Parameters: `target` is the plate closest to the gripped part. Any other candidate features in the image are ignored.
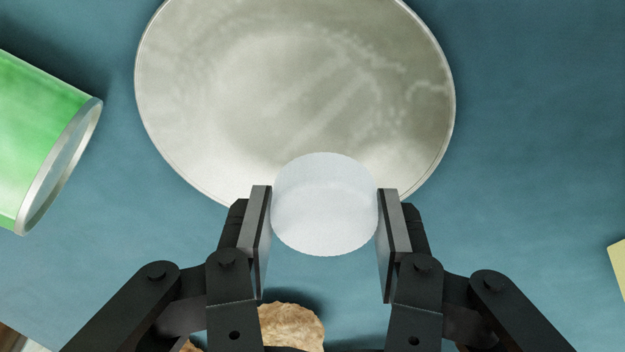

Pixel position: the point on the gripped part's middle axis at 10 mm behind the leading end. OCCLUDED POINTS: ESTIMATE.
(324, 210)

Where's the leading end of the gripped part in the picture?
(324, 191)

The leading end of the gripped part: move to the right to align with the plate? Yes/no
No

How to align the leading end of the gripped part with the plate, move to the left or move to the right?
Left

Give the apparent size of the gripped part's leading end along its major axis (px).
103 px

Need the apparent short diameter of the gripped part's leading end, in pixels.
75 px

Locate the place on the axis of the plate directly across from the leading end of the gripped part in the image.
(280, 172)

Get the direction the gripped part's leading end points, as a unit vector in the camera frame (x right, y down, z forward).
[0.04, -0.66, 0.75]

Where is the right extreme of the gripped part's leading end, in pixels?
(375, 198)

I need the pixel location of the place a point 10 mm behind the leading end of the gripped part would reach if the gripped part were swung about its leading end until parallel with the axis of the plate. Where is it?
(322, 211)

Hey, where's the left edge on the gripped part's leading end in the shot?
(273, 185)

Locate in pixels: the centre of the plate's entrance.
(291, 123)

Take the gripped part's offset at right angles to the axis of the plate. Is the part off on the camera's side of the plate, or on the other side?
the other side

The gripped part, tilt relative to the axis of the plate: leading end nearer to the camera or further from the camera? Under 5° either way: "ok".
ok

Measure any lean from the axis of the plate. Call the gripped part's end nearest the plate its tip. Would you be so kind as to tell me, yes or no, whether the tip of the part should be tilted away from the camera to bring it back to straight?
No

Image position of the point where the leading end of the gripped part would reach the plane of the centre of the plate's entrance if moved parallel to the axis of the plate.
(330, 142)

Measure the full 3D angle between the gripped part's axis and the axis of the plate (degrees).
4°
